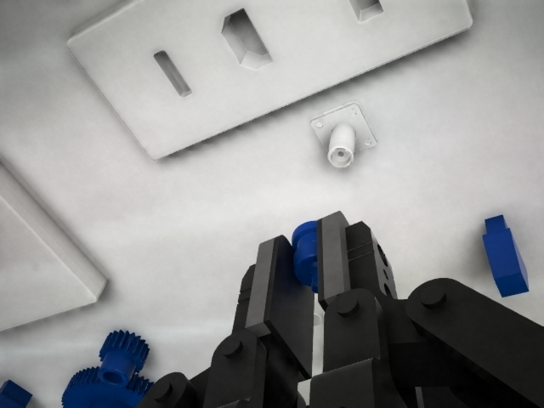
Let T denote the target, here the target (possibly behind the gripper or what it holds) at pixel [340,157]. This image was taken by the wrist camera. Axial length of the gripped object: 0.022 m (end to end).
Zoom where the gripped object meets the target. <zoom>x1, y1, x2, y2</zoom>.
<zoom>230, 80, 430, 280</zoom>
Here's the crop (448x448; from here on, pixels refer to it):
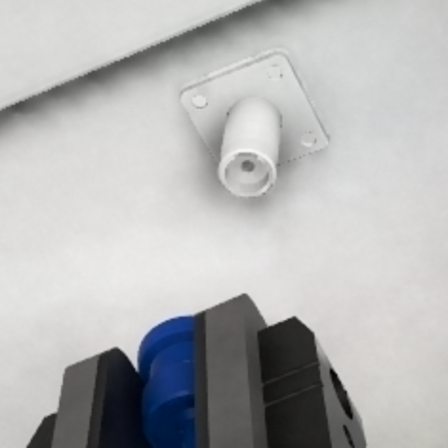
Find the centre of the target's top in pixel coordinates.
(246, 174)
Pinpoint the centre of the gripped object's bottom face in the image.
(190, 354)
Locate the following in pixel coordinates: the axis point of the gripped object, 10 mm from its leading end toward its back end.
(193, 405)
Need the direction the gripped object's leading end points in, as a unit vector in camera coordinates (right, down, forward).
[0.02, -0.60, 0.80]
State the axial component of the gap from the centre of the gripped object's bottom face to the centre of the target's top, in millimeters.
26.0
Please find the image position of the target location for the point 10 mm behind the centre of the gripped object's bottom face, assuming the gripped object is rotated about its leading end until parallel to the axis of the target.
(182, 405)
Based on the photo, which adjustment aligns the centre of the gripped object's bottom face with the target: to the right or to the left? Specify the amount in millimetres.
3.9 mm right
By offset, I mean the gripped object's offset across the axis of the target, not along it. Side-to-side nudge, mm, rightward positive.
3.9 mm
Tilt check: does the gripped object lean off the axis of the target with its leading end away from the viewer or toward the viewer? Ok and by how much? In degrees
1 deg away
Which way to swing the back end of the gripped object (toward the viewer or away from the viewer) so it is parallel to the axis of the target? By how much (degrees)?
1 deg away
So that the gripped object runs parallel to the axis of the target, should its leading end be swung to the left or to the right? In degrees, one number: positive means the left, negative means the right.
-8
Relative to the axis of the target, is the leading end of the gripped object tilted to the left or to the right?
Left
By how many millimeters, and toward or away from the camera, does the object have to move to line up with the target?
12.5 mm toward the camera.
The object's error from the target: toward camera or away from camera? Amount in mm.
Away from camera, 12.5 mm.
